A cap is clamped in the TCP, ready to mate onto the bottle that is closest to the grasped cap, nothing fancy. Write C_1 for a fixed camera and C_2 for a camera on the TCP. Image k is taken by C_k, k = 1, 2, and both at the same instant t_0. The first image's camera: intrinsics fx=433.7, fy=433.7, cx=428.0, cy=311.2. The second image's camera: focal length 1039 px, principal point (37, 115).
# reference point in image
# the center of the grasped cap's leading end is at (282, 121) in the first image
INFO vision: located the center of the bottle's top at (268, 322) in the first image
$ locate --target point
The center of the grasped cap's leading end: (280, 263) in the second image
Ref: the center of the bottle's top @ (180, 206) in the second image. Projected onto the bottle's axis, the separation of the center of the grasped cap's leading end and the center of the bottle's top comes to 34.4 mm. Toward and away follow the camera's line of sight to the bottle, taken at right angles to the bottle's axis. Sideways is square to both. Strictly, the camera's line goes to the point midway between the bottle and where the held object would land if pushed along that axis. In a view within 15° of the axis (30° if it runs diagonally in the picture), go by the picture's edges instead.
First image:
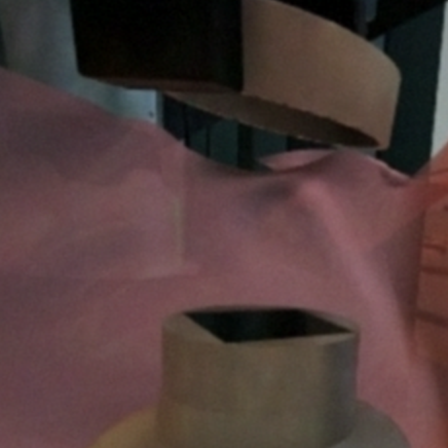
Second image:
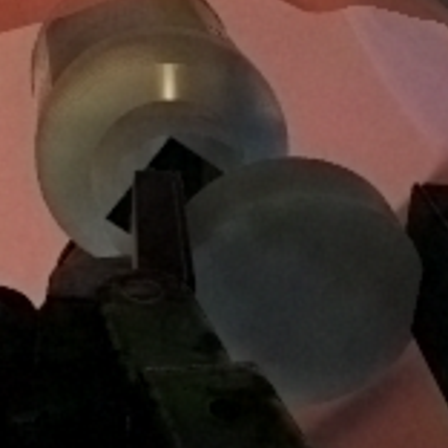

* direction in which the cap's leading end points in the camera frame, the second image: [0.00, -0.43, 0.90]
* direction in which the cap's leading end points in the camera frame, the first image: [-0.20, 0.96, 0.21]
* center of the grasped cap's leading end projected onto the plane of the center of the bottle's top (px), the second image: (237, 179)
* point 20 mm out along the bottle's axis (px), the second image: (197, 254)
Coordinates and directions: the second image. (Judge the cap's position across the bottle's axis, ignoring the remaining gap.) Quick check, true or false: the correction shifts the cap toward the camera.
False
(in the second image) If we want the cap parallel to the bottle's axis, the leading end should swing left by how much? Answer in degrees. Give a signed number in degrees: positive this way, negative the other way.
3
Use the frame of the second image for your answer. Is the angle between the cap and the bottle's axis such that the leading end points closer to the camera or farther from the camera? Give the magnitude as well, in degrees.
closer, 5°
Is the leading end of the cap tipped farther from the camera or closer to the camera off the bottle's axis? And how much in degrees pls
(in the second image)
closer, 5°
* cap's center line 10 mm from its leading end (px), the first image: (289, 61)
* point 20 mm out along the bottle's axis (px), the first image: (274, 200)
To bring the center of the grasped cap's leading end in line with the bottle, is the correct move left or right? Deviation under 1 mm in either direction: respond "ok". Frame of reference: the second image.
left
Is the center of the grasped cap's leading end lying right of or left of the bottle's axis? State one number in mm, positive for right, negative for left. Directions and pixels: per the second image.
12.2
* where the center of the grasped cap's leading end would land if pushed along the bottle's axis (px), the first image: (272, 308)
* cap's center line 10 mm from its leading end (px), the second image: (294, 300)
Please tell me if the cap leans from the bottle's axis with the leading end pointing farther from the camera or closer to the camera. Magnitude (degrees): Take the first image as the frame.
farther, 4°
